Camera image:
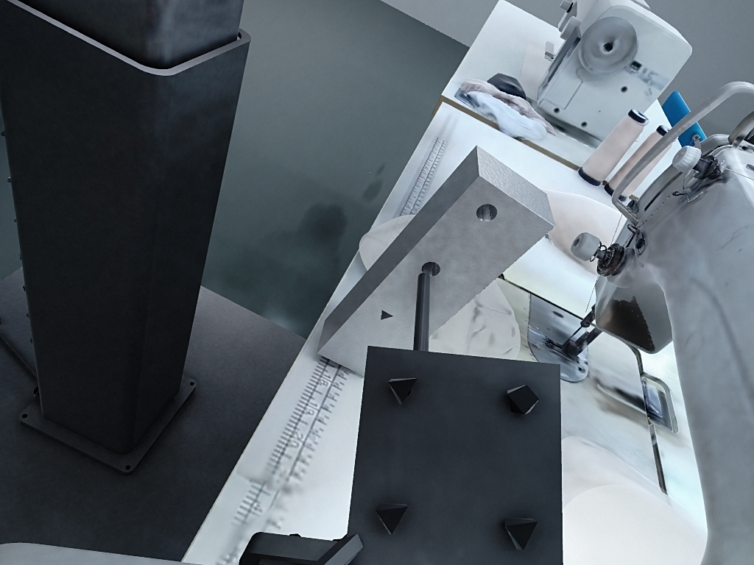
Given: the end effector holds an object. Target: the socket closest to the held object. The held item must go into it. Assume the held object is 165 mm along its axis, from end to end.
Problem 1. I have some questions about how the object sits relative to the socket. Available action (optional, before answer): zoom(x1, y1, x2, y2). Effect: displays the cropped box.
zoom(370, 240, 470, 340)
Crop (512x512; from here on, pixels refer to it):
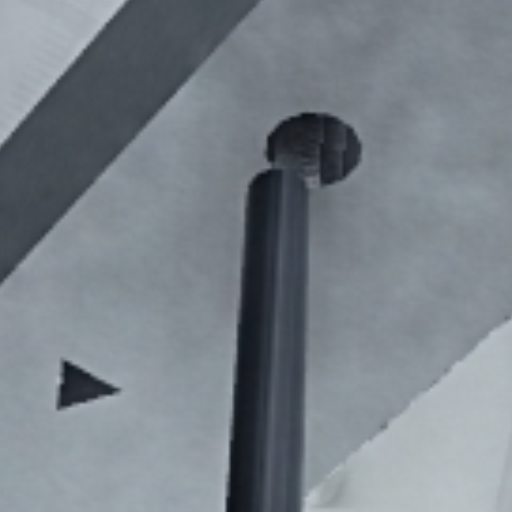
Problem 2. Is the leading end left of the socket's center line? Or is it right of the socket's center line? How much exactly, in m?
0.0037 m left
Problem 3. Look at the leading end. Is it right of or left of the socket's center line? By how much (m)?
0.0037 m left
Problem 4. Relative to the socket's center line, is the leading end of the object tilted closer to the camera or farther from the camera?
farther
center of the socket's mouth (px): (313, 150)
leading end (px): (277, 195)
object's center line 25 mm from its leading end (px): (273, 316)
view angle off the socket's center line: 40°
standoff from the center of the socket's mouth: 0.0076 m
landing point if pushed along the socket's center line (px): (280, 151)
